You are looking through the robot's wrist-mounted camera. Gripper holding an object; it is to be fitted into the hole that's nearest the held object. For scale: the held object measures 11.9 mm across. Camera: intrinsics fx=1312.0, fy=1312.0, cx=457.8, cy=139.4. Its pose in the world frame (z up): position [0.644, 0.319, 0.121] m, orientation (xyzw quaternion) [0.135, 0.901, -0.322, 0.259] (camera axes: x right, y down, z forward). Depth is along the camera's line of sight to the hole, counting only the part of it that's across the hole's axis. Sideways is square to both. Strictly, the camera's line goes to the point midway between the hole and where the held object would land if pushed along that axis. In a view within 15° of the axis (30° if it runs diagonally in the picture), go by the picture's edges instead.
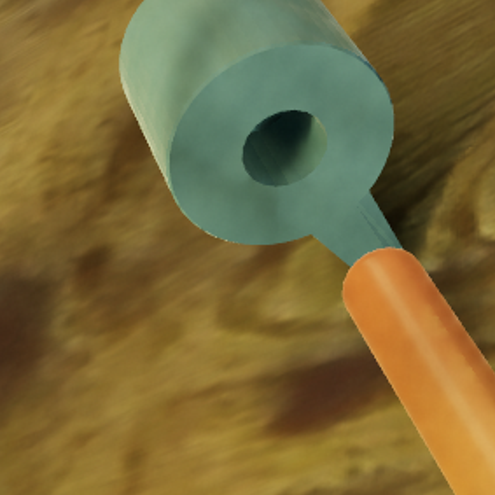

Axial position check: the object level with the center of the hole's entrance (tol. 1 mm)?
No

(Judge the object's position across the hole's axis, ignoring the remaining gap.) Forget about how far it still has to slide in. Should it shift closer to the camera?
Yes

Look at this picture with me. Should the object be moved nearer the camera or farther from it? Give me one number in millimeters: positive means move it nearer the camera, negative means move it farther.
+2.5 mm
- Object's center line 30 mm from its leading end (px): (466, 417)
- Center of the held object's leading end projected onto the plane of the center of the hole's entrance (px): (300, 153)

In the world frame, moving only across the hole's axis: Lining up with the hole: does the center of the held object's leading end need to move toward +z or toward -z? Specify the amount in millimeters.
+z, 2.8 mm

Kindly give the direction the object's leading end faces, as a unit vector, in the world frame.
[0.42, -0.91, 0.01]

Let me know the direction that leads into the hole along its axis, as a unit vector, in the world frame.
[0.42, -0.91, 0.00]
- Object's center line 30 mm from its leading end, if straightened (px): (465, 416)
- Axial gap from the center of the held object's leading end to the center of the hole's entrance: 32.4 mm
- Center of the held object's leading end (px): (375, 273)
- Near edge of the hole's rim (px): (265, 117)
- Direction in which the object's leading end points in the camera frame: [-0.42, -0.52, 0.74]
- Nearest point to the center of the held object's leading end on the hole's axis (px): (359, 269)

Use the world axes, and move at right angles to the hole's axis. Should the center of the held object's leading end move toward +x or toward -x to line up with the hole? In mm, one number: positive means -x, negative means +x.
-0.8
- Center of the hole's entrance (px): (285, 148)
